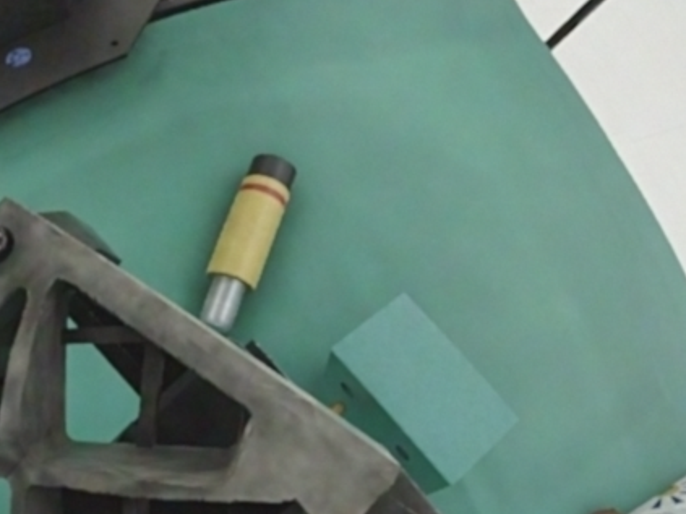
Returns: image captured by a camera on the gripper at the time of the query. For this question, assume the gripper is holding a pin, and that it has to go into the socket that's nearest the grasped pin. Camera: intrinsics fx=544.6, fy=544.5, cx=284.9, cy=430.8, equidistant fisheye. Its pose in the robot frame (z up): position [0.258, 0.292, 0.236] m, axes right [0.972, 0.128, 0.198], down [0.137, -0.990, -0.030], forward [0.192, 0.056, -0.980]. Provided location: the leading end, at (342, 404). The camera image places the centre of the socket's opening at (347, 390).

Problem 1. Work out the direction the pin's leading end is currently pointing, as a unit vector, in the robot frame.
[0.62, 0.74, -0.26]
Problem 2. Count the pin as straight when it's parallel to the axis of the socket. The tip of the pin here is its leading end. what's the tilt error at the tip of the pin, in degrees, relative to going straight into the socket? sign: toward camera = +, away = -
-15°
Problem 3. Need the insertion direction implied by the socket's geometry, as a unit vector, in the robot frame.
[0.69, 0.72, 0.00]
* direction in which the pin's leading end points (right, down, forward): [0.64, -0.64, 0.42]
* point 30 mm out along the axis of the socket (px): (283, 442)
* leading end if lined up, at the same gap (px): (337, 398)
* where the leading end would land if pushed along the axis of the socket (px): (352, 396)
